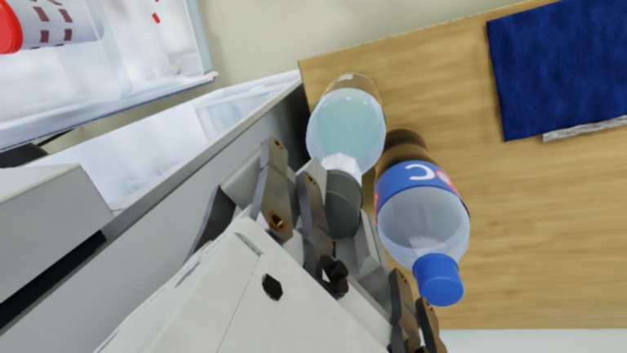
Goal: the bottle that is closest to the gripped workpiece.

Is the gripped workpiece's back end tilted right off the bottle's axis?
No
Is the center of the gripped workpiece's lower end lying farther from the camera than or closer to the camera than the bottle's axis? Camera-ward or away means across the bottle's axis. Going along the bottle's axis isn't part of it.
Farther
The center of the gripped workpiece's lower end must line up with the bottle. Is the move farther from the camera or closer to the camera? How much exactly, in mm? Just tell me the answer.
5 mm closer
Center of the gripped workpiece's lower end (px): (334, 196)
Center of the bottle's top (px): (337, 187)
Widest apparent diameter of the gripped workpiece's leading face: 58 px
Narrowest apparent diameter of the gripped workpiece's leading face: 50 px
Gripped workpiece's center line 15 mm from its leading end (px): (330, 207)
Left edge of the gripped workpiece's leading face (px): (306, 190)
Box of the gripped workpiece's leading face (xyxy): [306, 169, 363, 221]
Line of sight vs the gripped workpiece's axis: 29°
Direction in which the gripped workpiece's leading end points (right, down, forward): [0.22, -0.40, 0.89]
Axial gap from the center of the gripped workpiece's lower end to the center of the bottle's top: 3 mm
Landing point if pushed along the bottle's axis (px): (334, 194)
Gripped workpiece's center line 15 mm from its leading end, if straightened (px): (332, 209)
